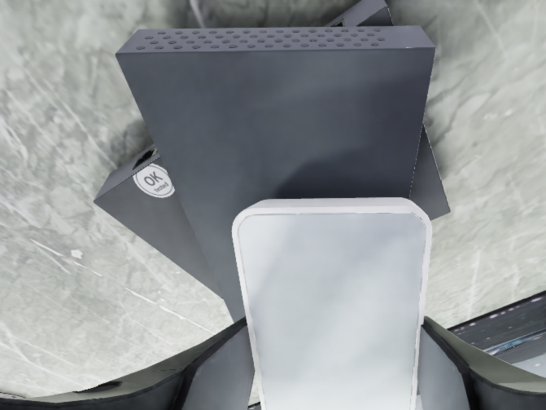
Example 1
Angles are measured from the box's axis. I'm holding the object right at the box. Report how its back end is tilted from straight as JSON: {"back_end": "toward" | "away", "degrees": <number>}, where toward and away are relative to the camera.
{"back_end": "toward", "degrees": 26}
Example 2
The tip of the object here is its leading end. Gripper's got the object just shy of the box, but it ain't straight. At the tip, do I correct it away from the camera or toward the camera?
Toward
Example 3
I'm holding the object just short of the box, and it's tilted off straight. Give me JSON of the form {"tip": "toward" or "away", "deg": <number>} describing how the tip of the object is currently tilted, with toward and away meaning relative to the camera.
{"tip": "away", "deg": 26}
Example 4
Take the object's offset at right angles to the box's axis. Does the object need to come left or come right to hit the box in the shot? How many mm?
Left, 15 mm
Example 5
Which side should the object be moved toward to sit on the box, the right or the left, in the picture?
left
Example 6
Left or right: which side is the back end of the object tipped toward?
Left
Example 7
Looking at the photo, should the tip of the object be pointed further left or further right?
It should be pointed further left.
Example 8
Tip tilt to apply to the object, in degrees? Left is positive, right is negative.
+6°
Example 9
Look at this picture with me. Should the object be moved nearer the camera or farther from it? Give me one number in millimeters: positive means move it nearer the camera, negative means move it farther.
+10 mm
